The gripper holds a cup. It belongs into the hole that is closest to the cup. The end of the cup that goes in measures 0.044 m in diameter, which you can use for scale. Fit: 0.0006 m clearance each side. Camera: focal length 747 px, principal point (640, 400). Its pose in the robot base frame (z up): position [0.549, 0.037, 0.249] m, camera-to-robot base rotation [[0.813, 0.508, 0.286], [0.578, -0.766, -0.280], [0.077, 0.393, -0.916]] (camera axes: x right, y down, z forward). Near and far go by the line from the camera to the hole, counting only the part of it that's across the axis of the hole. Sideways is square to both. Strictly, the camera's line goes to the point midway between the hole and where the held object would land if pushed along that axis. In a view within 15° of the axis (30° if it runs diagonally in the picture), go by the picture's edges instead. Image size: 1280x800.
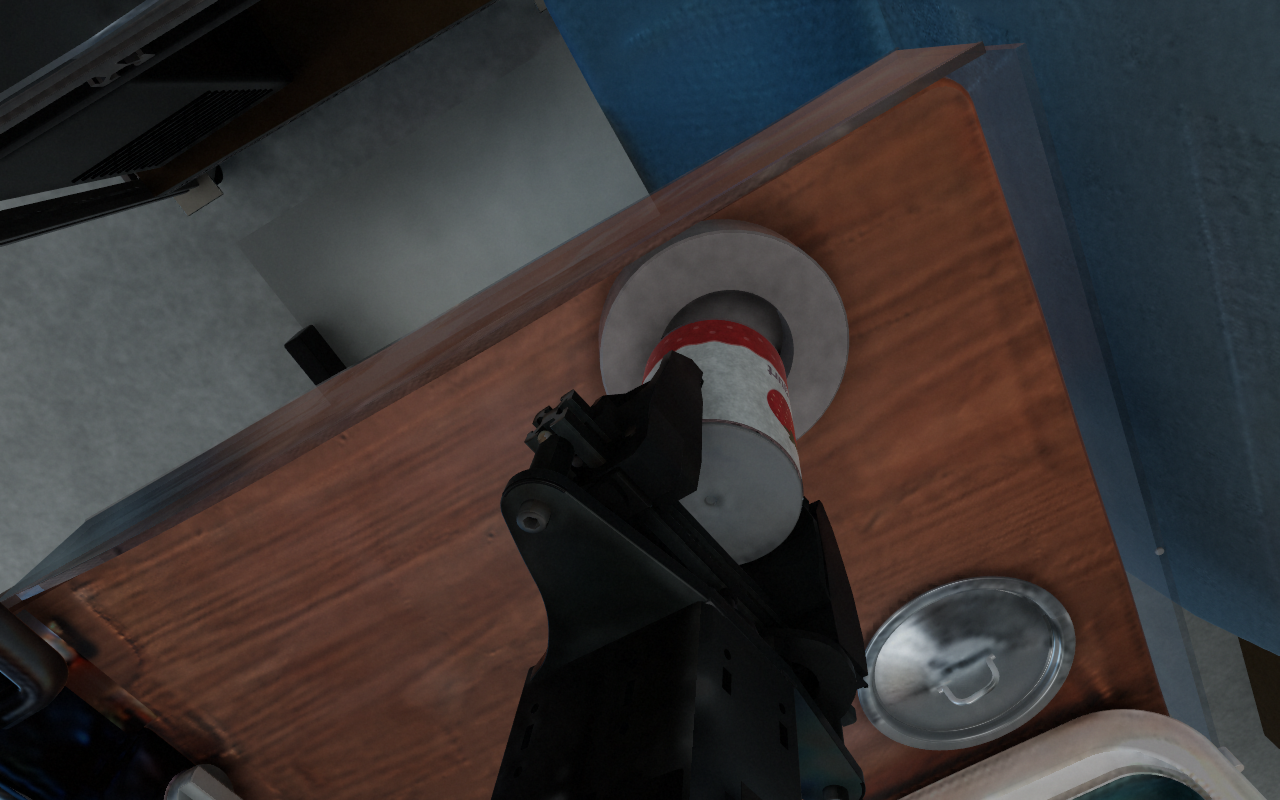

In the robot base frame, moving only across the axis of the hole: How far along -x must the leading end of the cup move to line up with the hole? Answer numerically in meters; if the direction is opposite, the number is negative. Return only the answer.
-0.004
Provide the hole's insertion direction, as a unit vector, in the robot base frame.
[0.00, 0.00, -1.00]
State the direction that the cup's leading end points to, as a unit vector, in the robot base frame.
[0.07, 0.21, -0.98]
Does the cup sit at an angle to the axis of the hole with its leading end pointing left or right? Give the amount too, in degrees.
right, 12 degrees
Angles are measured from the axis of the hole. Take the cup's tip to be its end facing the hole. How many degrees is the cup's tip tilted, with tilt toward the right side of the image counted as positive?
12°
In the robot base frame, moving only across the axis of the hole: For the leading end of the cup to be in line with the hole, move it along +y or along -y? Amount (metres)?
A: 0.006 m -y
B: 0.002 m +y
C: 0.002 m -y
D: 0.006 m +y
D
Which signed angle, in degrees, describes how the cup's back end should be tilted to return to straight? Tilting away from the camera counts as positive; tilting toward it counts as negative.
-2°
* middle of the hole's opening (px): (726, 357)
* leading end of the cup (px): (714, 380)
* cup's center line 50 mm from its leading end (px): (711, 475)
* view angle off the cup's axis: 29 degrees
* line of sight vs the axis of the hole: 23 degrees
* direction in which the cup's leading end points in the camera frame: [0.10, -0.51, 0.86]
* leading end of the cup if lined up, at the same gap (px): (734, 373)
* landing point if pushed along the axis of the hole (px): (706, 363)
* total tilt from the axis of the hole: 13 degrees
